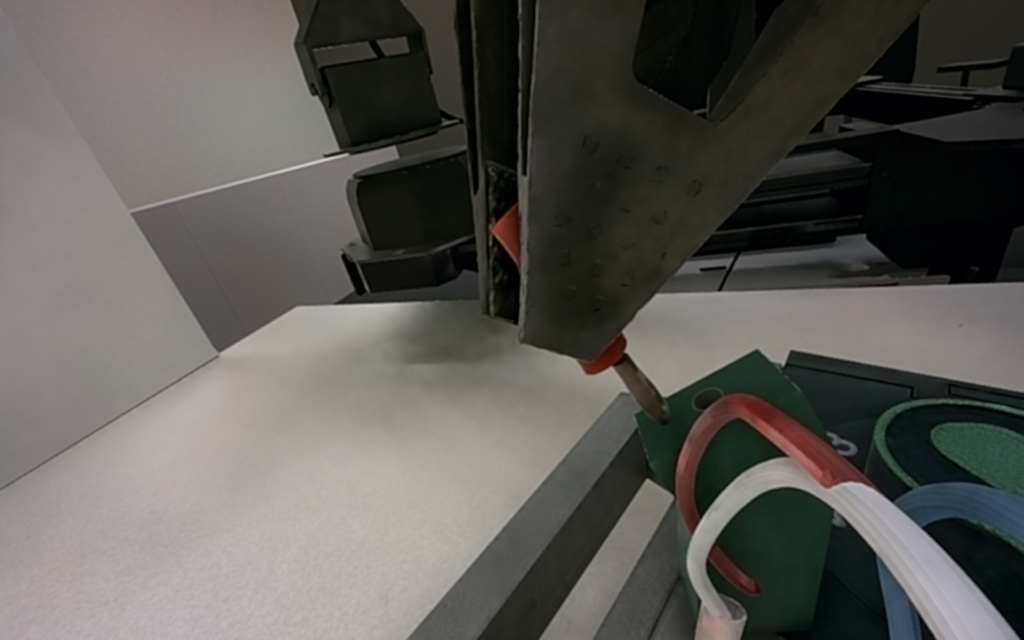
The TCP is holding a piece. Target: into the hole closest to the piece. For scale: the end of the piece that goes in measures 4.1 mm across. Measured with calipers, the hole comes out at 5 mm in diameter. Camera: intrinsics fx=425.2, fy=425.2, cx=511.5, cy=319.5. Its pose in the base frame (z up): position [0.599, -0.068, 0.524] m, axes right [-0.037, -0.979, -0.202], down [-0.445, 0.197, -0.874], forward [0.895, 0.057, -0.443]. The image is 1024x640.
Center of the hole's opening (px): [707, 399]
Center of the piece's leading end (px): [665, 420]
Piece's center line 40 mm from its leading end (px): [530, 231]
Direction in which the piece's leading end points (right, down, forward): [0.59, 0.76, 0.27]
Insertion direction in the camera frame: [0.60, 0.75, 0.27]
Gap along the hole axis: 2.4 mm
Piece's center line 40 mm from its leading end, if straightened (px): [527, 233]
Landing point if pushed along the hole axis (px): [672, 429]
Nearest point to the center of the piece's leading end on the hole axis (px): [700, 389]
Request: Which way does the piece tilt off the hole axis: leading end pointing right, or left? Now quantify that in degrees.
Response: Left, 1°
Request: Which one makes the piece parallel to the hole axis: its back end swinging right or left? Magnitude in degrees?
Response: Left, 1°
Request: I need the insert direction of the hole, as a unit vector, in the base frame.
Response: [-0.12, -0.43, -0.90]
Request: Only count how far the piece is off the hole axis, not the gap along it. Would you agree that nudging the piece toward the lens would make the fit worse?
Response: Yes
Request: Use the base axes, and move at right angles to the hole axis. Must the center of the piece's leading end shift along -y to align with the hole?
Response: Yes
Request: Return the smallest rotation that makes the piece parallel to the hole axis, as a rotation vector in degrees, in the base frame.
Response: [-1, 0, 0]
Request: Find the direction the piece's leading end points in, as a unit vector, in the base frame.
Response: [-0.11, -0.41, -0.90]
